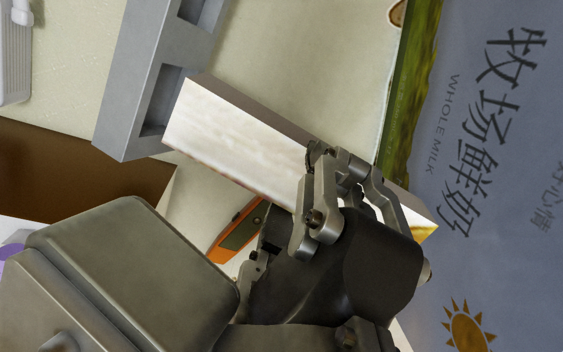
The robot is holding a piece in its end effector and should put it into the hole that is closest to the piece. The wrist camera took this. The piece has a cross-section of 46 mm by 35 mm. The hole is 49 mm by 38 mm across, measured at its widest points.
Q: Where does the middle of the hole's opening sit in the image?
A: (170,102)

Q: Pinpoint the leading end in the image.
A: (184,105)

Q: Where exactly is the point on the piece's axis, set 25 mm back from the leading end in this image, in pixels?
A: (218,124)

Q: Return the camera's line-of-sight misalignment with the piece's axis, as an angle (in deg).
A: 74

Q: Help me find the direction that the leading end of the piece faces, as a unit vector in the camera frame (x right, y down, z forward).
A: [-0.86, -0.49, -0.12]

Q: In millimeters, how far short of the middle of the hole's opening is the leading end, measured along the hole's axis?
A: 9 mm

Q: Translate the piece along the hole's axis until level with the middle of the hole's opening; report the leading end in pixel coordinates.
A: (173,99)

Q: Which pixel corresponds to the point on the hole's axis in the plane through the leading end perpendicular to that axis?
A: (181,109)

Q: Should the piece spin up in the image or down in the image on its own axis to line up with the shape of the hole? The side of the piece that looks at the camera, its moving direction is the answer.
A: up

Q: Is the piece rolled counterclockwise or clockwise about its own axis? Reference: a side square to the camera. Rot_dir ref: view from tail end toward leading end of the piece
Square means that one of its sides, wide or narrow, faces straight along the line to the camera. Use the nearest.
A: counterclockwise

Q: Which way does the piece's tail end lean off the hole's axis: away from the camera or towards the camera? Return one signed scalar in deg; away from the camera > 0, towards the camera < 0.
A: 14

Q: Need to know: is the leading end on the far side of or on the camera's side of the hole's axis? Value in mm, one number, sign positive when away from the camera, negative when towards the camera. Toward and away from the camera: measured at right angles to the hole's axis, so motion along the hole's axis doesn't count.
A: 2

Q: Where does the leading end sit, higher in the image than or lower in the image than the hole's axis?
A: higher

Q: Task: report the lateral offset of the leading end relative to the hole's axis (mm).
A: 4
